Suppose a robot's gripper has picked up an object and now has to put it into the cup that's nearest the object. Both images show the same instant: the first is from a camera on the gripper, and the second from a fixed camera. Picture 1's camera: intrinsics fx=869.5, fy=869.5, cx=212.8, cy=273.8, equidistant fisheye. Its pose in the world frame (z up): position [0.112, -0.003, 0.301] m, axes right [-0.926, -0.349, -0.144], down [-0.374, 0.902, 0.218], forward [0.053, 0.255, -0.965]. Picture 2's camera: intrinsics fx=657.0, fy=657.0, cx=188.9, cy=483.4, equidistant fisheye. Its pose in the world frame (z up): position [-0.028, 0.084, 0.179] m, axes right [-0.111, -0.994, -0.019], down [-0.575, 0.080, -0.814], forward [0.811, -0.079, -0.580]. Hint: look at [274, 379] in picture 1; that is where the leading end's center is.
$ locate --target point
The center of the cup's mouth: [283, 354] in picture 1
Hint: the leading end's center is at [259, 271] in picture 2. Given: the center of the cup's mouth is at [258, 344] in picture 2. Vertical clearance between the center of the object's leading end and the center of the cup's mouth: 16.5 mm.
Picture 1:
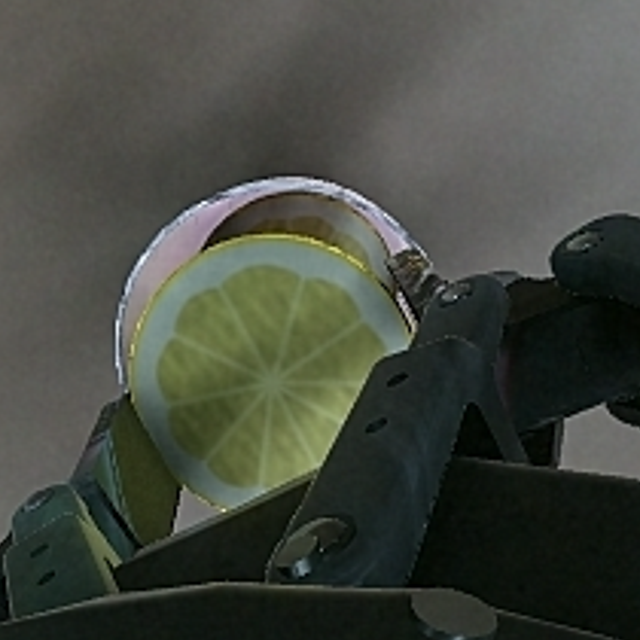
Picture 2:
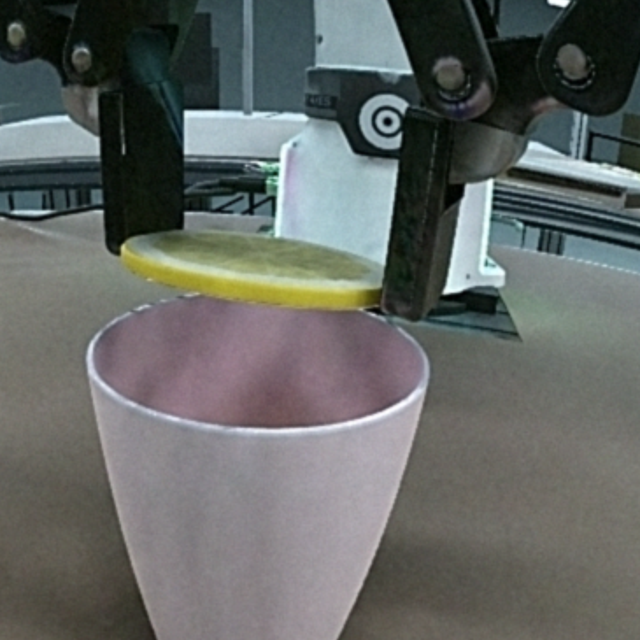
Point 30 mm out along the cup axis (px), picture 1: [272, 405]
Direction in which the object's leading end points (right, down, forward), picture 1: [0.17, -0.09, 0.98]
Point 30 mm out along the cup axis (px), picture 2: [262, 209]
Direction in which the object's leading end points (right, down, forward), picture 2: [-0.08, 0.86, 0.51]
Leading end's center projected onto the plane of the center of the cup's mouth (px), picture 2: [257, 343]
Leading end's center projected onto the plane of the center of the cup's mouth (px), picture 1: [279, 353]
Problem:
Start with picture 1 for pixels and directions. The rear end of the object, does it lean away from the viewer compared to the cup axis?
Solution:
No
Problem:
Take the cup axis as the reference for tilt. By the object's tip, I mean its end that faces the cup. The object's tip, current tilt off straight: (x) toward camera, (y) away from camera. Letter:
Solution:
y
